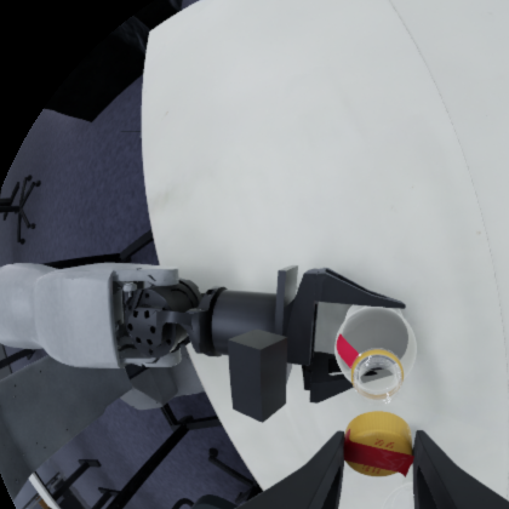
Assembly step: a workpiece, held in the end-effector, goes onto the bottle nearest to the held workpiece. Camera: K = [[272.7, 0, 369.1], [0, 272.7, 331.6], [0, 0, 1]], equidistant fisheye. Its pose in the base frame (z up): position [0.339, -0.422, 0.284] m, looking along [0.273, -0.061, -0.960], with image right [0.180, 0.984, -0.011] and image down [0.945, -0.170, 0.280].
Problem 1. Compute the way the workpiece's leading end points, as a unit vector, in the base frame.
[-0.09, 0.04, -0.99]
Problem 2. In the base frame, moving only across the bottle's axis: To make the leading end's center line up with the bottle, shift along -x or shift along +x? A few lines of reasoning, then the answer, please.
Move right ≈ 0.7 mm, along [0.14, 0.99, 0.00]
Move to the far side ≈ -8.4 mm, along [0.99, -0.14, 0.00]
x: 0.7 × 0.14 + -8.4 × 0.99 = -8.2 mm
Answer: -x
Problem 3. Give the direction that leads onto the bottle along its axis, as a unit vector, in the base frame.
[0.00, 0.00, -1.00]
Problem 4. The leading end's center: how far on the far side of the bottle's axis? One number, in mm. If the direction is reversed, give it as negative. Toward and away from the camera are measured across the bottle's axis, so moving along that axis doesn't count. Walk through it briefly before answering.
Leading end at (378, 436), bottle at (378, 386)
Gap along the axis ≈ 33.3 mm
Pushed straight on, it lands at (377, 399)
Its miss has a component of 13.3 px to the far side
Scale that way ≈ 1.58 px/mm
Offset = 13.3 / 1.58 = 8.4 mm
Answer: 8.4
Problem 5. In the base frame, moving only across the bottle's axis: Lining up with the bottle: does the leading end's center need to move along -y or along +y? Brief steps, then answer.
Move right ≈ 0.7 mm, along [0.14, 0.99, 0.00]
Move to the far side ≈ -8.4 mm, along [0.99, -0.14, 0.00]
y: 0.7 × 0.99 + -8.4 × -0.14 = 1.9 mm
Answer: +y
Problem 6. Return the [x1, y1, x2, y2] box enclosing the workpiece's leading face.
[345, 411, 411, 458]
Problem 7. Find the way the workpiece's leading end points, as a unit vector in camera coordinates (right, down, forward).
[0.04, -0.37, 0.93]
